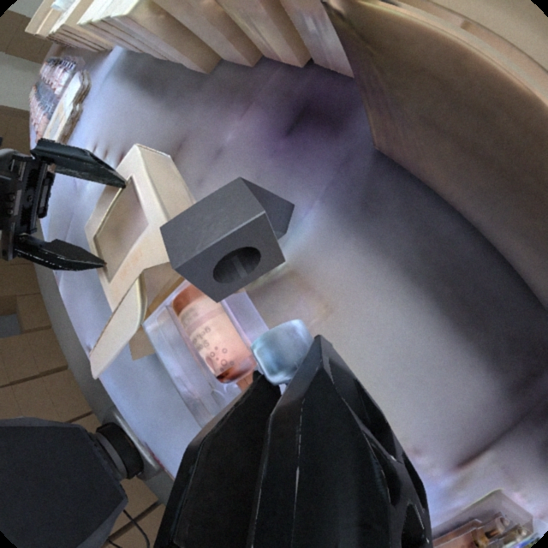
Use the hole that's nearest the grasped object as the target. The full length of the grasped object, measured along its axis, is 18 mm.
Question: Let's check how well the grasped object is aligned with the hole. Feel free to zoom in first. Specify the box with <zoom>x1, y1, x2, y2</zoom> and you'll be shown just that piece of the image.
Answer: <zoom>150, 130, 400, 380</zoom>
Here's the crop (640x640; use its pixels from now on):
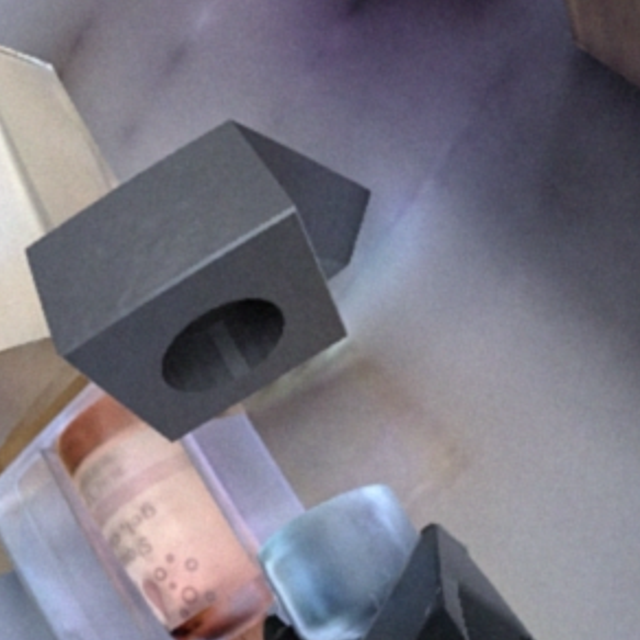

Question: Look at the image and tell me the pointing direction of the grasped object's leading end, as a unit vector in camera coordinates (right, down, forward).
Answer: [-0.46, -0.75, 0.48]

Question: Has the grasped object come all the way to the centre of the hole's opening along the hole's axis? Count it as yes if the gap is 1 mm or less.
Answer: No

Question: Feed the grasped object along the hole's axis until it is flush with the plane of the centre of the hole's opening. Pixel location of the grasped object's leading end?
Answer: (216, 330)

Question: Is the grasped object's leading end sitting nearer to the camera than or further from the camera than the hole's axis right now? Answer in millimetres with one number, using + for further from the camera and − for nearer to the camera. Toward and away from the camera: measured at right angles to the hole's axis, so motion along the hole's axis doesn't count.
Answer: -4.7

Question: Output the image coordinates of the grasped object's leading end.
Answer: (324, 525)

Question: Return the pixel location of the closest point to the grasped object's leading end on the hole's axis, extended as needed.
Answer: (328, 535)

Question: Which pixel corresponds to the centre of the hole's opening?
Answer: (224, 348)

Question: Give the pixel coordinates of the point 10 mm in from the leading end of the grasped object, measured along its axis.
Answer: (367, 601)

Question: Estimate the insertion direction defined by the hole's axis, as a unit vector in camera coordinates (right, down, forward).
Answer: [-0.47, -0.75, 0.46]

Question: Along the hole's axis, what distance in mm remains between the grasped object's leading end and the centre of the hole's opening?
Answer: 30.5 mm

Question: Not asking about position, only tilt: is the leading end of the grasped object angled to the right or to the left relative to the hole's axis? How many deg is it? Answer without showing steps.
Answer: 1° right

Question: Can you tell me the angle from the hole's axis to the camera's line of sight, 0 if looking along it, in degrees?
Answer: 57

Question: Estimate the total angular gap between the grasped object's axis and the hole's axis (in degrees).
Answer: 1
